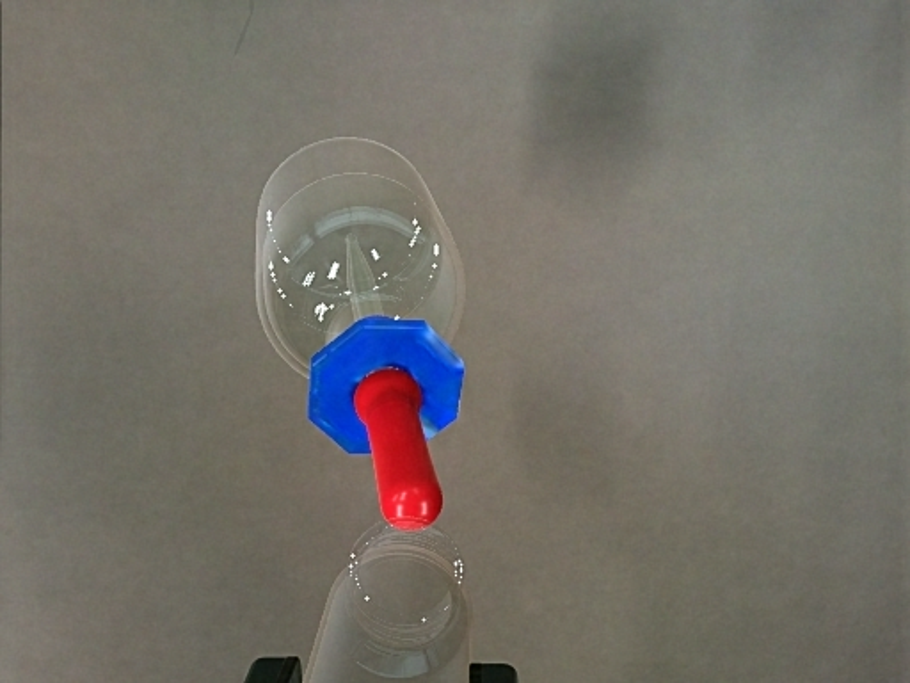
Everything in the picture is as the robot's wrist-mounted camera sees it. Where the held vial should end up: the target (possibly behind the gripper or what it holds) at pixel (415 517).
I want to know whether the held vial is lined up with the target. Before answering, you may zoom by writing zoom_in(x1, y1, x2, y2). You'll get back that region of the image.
zoom_in(260, 413, 530, 683)
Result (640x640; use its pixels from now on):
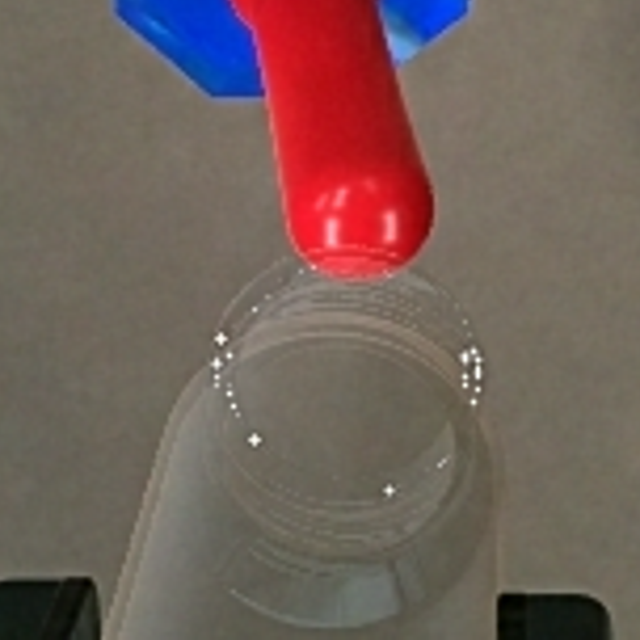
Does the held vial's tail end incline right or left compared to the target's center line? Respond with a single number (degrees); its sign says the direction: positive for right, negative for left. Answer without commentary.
-8
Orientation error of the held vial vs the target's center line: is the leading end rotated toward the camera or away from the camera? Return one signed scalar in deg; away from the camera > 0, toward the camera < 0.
+21
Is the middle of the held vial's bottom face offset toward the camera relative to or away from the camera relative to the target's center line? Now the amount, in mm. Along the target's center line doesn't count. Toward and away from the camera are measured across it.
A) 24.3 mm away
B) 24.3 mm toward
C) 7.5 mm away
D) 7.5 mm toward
C
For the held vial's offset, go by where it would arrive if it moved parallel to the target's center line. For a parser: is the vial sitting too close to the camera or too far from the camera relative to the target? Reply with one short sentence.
It is too far from the camera.
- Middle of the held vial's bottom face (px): (348,373)
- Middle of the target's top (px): (369,248)
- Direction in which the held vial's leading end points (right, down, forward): [0.02, -0.21, 0.98]
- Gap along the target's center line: 6.0 mm
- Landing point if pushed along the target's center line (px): (338,324)
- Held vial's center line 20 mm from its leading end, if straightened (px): (386,555)
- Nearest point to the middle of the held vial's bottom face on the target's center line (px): (380,296)
